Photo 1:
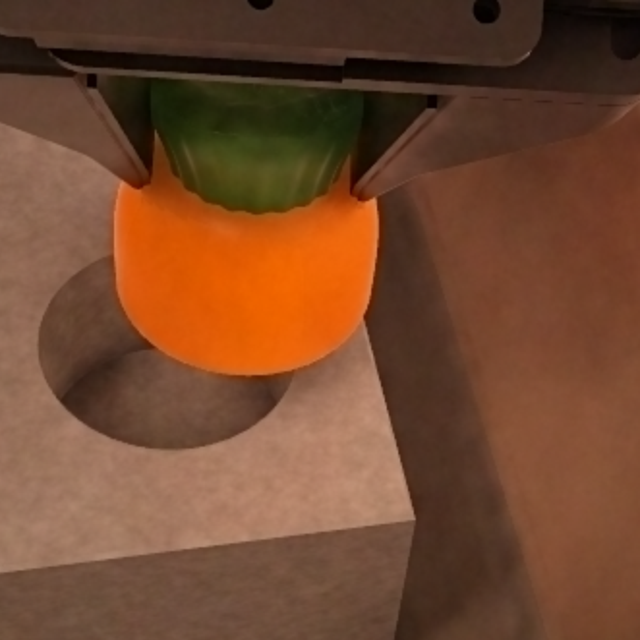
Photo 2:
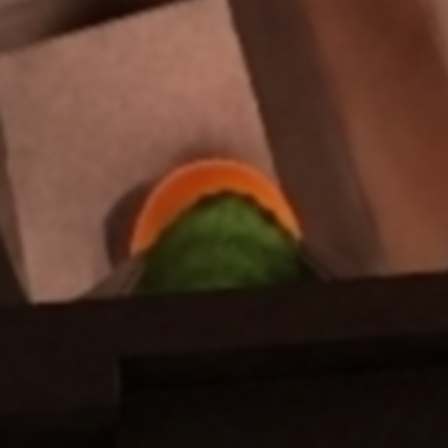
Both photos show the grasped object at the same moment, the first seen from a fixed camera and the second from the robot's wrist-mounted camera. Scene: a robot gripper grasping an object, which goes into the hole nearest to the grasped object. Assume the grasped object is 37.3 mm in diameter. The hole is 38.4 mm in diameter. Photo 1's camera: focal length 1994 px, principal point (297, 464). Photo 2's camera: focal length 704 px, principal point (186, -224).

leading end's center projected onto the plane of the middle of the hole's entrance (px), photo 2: (215, 239)
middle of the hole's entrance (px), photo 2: (172, 266)
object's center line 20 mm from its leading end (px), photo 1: (248, 180)
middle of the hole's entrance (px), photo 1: (168, 343)
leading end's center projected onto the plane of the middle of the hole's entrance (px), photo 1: (242, 320)

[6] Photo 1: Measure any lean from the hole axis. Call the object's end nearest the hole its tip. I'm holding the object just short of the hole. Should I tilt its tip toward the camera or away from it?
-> Away from the camera.
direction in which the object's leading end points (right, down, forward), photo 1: [-0.05, 0.64, 0.76]
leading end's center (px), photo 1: (243, 284)

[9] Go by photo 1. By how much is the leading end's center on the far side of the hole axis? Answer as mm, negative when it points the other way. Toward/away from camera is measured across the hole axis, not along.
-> 4.7

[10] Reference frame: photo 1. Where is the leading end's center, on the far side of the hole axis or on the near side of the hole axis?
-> far side
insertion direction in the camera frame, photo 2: [0.02, 0.33, 0.95]
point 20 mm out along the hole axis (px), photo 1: (168, 253)
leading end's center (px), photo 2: (216, 249)
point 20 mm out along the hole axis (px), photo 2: (169, 298)
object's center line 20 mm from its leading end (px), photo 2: (217, 269)

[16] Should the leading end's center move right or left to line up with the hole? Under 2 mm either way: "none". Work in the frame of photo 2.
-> left
